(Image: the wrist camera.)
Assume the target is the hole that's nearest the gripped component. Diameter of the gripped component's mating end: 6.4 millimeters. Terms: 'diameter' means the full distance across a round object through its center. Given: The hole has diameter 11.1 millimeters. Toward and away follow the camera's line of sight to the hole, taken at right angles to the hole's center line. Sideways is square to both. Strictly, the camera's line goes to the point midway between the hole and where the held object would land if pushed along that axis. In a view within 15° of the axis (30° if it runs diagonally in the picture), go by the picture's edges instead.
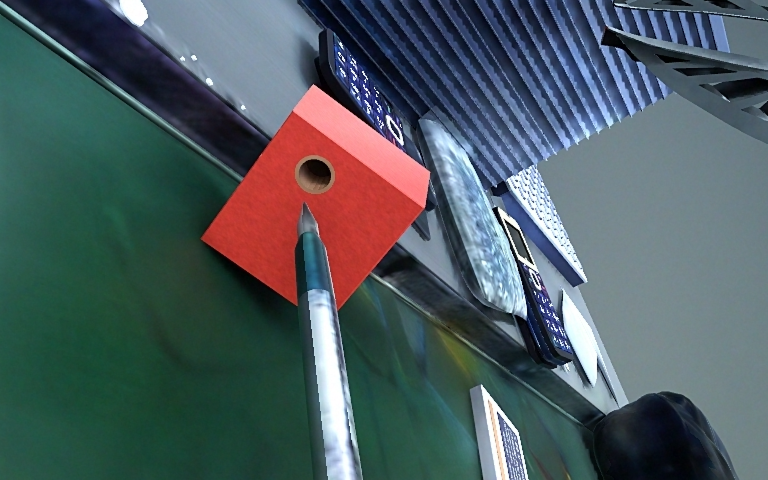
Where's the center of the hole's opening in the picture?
[314, 174]
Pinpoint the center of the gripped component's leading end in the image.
[304, 202]
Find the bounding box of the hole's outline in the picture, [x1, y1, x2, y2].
[298, 159, 331, 190]
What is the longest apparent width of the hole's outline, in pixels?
33
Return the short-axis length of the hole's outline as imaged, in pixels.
30
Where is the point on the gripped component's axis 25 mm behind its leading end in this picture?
[309, 245]
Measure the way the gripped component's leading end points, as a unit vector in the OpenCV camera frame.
[-0.14, -0.56, 0.82]
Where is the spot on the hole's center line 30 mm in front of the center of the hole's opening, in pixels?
[297, 206]
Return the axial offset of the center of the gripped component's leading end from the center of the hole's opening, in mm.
10.6
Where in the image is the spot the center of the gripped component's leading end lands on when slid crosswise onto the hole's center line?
[309, 185]
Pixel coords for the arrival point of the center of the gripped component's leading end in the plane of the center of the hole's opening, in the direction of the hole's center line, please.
[310, 191]
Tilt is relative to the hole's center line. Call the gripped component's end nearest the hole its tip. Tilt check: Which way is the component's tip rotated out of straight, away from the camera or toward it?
The tip is rotated 3° toward the camera.
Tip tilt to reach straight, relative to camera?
3° away from the camera.
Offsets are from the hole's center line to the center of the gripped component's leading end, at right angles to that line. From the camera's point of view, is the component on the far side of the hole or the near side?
The far side
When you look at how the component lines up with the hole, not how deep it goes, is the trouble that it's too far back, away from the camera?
Yes
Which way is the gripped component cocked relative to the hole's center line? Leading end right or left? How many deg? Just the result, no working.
17 deg left
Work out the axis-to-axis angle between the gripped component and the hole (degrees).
17
